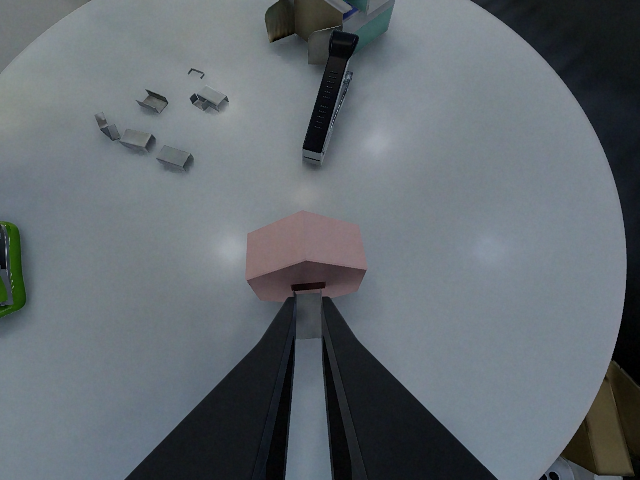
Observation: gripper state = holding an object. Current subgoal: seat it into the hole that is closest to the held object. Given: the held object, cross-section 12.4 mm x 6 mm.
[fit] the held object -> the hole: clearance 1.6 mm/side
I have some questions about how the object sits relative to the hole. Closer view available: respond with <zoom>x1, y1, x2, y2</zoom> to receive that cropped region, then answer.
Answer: <zoom>260, 240, 360, 340</zoom>
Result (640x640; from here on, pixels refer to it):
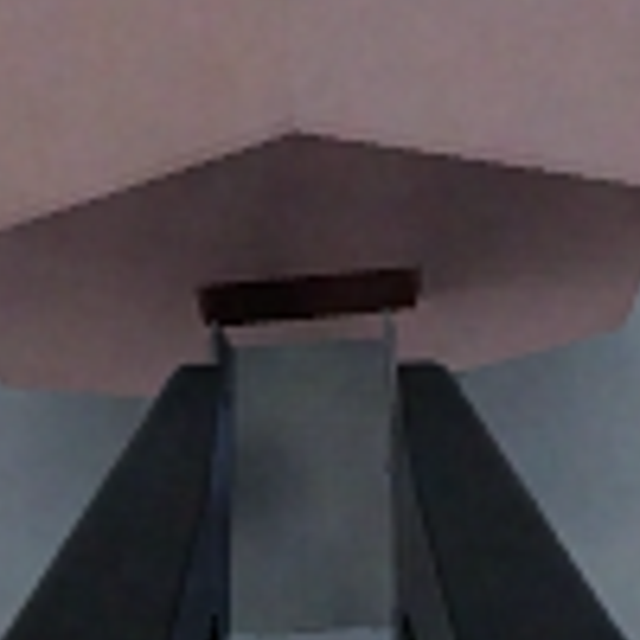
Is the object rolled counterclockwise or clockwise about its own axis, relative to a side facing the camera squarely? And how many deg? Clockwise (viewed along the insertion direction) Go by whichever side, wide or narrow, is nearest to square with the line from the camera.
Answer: 9° counterclockwise
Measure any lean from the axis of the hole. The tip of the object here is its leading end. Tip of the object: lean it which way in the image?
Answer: Left
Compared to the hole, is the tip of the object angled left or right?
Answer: Right.
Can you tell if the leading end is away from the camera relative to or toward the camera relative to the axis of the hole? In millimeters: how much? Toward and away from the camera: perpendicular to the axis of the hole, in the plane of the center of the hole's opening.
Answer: 0.3 mm toward
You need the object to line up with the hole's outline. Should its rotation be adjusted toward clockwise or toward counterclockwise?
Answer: It should be adjusted toward clockwise.
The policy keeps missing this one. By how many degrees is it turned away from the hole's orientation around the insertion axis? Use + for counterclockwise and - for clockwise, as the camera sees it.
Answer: 7°
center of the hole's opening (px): [309, 298]
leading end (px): [305, 330]
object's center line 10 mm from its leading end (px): [307, 475]
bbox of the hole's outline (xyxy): [193, 265, 421, 328]
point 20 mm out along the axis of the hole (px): [333, 595]
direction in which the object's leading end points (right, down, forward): [-0.03, -0.86, 0.51]
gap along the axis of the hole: 2.4 mm
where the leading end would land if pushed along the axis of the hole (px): [303, 297]
